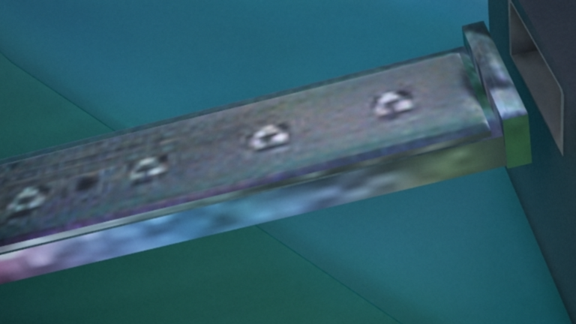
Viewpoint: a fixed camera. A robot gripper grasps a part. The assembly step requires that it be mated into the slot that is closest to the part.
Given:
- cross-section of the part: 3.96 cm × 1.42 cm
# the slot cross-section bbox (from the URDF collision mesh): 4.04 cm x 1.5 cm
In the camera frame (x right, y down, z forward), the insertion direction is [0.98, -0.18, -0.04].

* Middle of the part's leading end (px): x=506, y=87
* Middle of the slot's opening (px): x=533, y=71
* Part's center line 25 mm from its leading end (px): x=400, y=112
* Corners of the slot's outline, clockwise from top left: x=509, y=1, x=561, y=90, x=560, y=149, x=511, y=55
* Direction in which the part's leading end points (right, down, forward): [0.97, -0.23, -0.08]
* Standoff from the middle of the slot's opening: 5.9 mm
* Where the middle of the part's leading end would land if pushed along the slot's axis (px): x=531, y=82

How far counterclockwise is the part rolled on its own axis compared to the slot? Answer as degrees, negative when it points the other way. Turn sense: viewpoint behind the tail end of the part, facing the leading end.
-2

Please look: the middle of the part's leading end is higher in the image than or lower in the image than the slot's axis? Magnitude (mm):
2.4 mm lower

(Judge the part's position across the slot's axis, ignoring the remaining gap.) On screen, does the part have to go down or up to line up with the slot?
Up

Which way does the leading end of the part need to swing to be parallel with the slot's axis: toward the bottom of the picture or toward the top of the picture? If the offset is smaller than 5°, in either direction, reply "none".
none

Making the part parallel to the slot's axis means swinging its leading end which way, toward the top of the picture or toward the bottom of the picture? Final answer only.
Down

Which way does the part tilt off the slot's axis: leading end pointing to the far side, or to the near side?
Near side

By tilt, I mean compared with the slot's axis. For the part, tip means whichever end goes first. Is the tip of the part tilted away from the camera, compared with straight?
No

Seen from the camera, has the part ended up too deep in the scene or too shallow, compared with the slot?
Too deep
